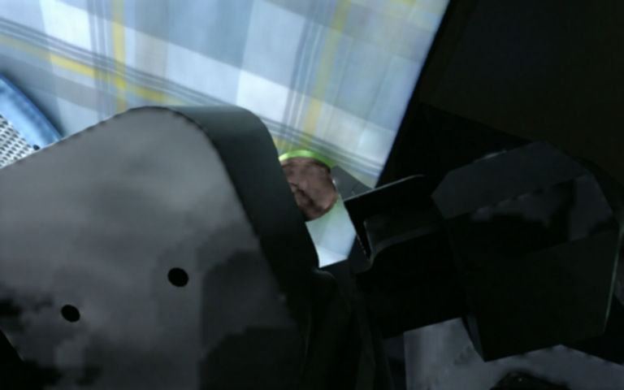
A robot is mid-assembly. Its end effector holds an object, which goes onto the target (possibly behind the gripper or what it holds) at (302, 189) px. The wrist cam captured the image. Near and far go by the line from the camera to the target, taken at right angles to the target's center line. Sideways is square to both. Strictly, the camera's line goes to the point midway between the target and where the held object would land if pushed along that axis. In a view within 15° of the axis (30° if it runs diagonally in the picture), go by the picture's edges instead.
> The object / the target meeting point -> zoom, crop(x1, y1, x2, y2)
crop(230, 90, 370, 230)
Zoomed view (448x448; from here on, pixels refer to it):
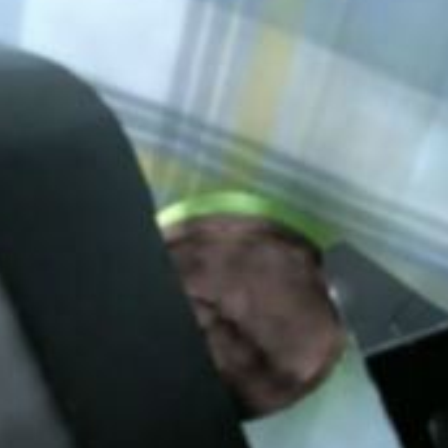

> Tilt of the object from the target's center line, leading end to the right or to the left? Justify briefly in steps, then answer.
Leading end at [222, 314]
10 mm back along its center line: [221, 344]
If it were straight, that would be at [209, 343]
The difference has a component of 11.1 px to the right
At about 5.97 px/mm, that's 11.1 / 5.97 = 1.9 mm
Its back end leans asin(1.9 / 10) = 11° that way, so its leading end points to the left
Answer: Left

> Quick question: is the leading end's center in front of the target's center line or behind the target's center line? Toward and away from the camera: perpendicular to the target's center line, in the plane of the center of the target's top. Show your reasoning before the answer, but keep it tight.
Leading end at [222, 314], target at [232, 317]
Gap along the axis ≈ 6.2 mm
Pushed straight on, it lands at [230, 297]
Its miss has a component of 17.3 px toward the viewer
Scale that way ≈ 4.67 px/mm
Offset = 17.3 / 4.67 = 3.7 mm
Answer: In front

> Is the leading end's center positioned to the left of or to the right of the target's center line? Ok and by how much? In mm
Left, 1.7 mm

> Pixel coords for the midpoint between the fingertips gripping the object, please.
[210, 319]

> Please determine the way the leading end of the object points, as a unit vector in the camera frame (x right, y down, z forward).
[-0.01, -0.53, 0.85]

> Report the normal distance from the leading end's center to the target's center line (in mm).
4.1 mm
